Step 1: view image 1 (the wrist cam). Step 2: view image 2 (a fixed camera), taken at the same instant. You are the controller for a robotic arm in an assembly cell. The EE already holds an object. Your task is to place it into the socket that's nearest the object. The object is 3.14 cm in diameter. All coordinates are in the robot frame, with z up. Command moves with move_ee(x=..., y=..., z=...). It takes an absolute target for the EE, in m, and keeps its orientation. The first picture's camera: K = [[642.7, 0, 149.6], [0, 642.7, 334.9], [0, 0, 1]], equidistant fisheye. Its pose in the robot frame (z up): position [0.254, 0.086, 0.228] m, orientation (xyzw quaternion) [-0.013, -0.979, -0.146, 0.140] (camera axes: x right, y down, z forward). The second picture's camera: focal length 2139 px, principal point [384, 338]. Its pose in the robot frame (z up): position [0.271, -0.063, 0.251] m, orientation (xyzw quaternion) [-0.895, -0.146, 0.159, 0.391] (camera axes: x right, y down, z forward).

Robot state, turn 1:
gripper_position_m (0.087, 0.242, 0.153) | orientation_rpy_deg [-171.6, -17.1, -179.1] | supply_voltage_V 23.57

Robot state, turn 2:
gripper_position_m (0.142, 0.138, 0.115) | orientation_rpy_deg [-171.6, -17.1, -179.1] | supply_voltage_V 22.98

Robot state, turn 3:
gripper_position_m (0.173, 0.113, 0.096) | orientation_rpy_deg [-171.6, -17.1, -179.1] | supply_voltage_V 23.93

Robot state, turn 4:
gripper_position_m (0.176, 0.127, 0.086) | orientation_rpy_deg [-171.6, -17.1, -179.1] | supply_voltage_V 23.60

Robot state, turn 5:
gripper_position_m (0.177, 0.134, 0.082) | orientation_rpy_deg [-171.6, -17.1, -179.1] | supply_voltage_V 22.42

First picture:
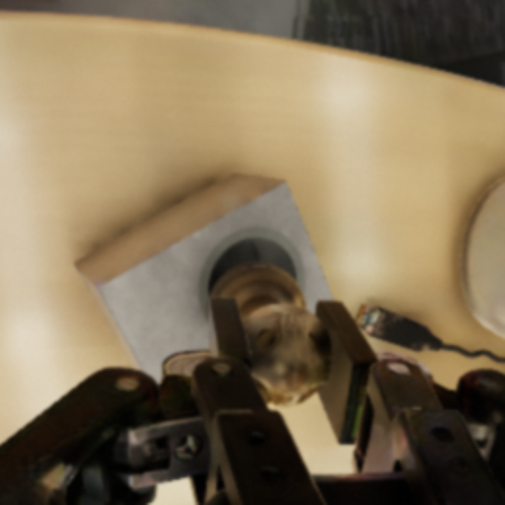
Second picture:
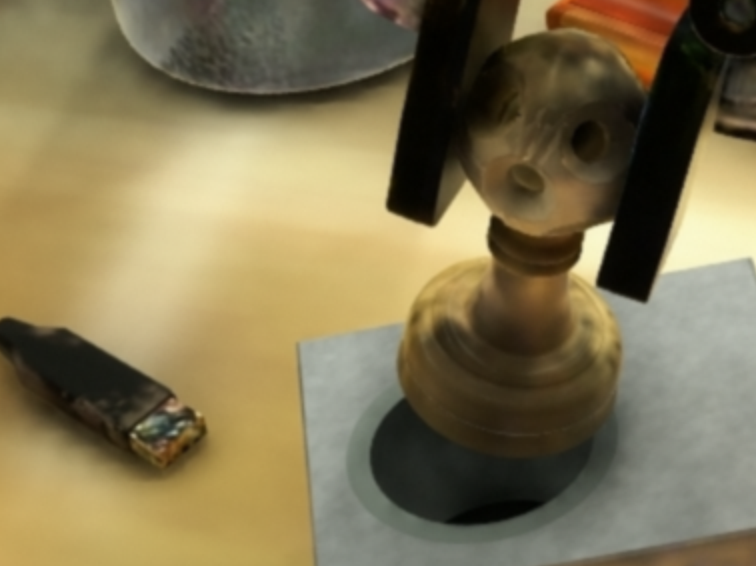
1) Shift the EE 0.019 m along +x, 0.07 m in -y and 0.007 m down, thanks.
move_ee(x=0.196, y=0.064, z=0.075)

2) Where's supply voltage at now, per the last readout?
22.42 V

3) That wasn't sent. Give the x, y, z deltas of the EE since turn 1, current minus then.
(0.090, -0.108, -0.071)

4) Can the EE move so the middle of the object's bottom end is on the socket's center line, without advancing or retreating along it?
move_ee(x=0.174, y=0.128, z=0.082)
